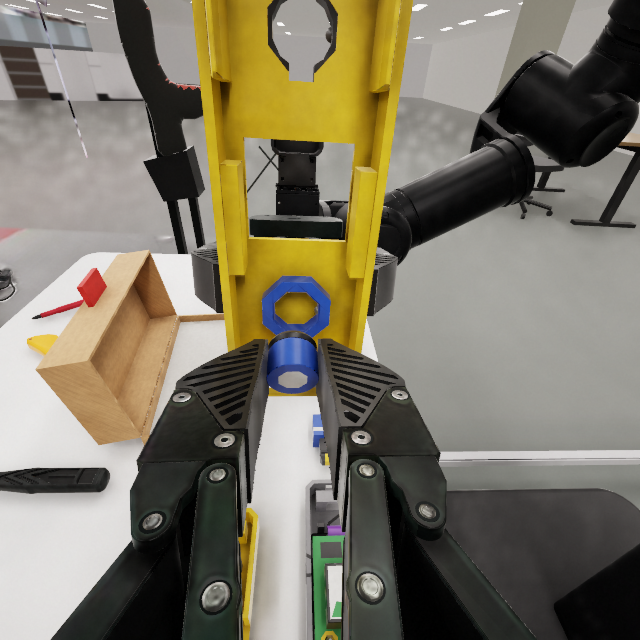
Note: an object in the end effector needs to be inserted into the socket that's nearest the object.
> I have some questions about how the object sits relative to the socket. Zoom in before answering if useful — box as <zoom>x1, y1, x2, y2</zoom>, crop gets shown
<zoom>210, 240, 350, 380</zoom>
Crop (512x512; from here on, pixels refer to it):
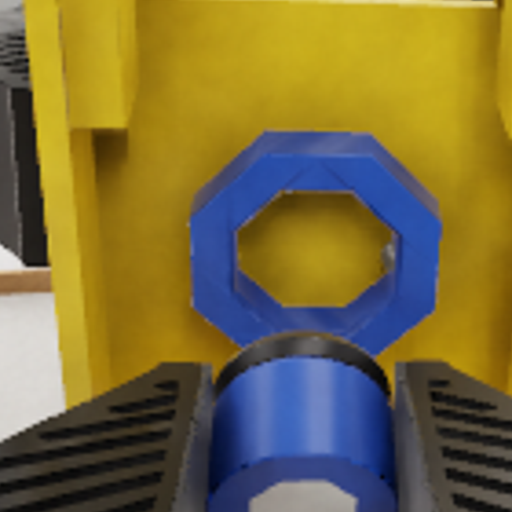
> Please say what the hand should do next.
Swing the object's tail end 15° toward the camera, pivoting on its leading end. Shift the object 2.0 mm right and 0.6 mm away from the camera. Then slide it straight in.
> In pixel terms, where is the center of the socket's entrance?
[315, 267]
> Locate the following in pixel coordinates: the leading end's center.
[302, 381]
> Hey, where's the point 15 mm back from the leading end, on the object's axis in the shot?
[302, 479]
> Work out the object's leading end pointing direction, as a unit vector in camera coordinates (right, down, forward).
[-0.06, -0.72, 0.69]
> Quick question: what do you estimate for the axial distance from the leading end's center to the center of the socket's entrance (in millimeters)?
29.5 mm
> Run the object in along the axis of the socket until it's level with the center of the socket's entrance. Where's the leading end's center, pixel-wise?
[301, 263]
